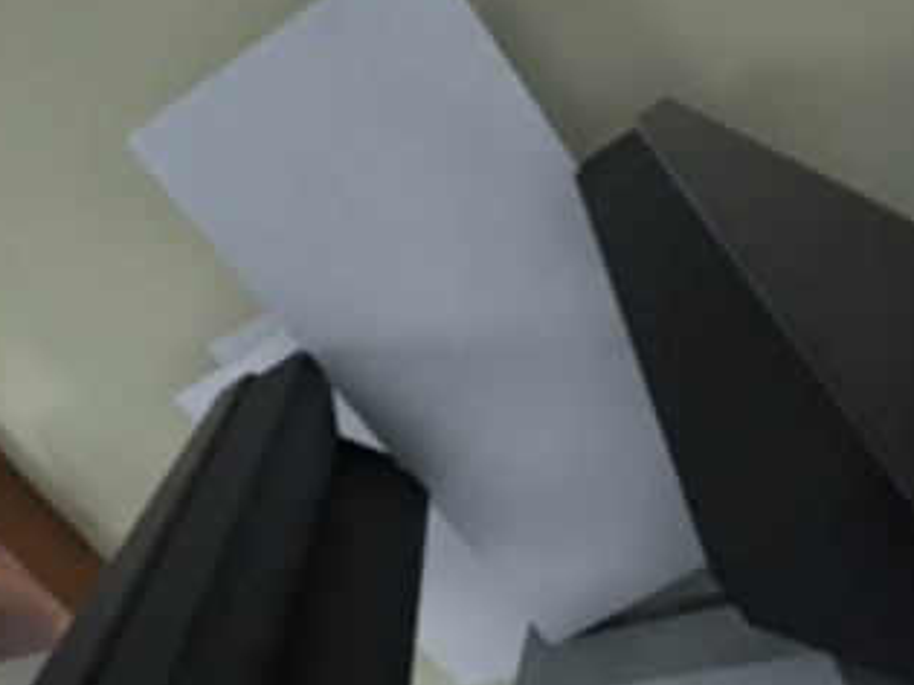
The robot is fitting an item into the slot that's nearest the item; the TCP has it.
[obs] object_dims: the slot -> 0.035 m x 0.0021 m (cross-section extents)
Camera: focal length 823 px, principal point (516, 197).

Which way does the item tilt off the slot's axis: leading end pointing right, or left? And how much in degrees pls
0.6 deg left

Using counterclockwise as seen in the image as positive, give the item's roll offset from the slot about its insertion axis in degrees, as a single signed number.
18.8

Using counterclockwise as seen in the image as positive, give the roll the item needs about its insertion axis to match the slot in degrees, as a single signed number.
-18.8

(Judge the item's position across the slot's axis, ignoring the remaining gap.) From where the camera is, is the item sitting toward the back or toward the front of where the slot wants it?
back

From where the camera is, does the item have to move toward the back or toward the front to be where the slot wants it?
front

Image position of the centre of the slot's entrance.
(695, 604)

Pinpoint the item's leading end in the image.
(675, 577)

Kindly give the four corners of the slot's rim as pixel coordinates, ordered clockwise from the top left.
(571, 623), (844, 565), (845, 581), (568, 638)

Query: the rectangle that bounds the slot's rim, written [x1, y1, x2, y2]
[568, 565, 845, 638]

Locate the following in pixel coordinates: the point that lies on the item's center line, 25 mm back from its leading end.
(558, 422)

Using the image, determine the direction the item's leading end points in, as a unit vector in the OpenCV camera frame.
[0.55, 0.79, 0.27]

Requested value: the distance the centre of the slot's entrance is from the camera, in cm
10.6 cm

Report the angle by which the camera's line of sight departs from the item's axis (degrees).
48.5

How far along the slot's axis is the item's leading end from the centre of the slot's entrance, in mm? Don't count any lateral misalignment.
2.5 mm

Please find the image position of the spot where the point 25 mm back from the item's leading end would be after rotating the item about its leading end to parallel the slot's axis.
(556, 423)

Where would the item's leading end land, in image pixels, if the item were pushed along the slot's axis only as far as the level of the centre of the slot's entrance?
(686, 591)
